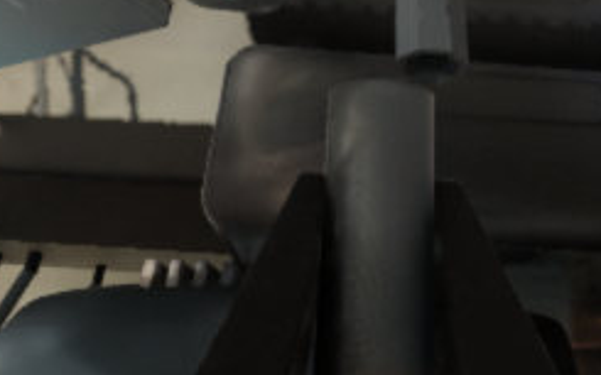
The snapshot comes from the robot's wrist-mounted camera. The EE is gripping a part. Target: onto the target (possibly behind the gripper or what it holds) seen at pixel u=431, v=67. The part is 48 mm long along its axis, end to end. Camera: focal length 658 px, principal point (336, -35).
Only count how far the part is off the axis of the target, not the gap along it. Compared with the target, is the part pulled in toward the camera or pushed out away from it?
Pulled in
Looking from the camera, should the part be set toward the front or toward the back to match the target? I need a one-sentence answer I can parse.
It should be set toward the back.
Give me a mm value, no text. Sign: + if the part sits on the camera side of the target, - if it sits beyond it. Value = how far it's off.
1.8
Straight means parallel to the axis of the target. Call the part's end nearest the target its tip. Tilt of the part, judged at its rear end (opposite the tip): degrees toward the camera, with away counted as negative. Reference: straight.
-9°
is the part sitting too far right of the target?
no
